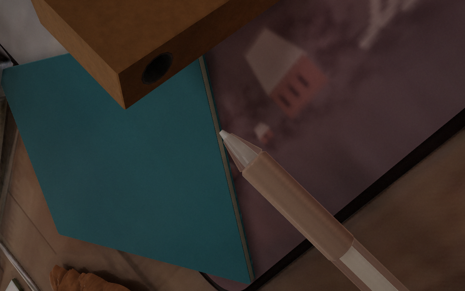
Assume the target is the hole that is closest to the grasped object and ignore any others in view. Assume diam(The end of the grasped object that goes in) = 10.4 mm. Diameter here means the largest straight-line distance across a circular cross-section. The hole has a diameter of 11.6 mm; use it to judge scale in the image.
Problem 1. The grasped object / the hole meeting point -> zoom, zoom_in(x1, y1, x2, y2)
zoom_in(90, 10, 320, 240)
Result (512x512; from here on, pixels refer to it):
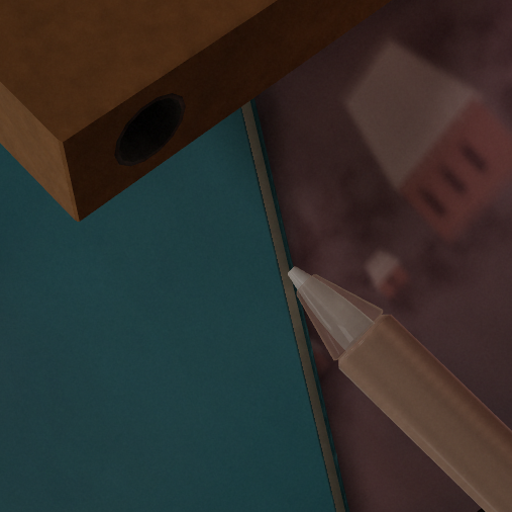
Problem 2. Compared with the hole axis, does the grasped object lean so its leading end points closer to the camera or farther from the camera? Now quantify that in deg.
7 degrees closer
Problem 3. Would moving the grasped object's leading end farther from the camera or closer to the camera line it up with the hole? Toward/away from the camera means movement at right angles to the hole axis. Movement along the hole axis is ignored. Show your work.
Leading end at [291, 270], hole at [150, 130]
Gap along the axis ≈ 28.5 mm
Pushed straight in, it lands at [155, 138]
Its miss has a component of 9.2 px farther from the camera
Scale that way ≈ 3.22 px/mm
Offset = 9.2 / 3.22 = 2.9 mm
Answer: Closer
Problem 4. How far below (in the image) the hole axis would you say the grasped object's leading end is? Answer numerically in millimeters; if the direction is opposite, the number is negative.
0.3
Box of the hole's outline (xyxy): [118, 98, 181, 161]
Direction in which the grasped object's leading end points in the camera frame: [-0.72, -0.69, 0.08]
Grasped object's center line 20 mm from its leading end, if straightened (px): [394, 370]
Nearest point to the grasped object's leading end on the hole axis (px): [288, 265]
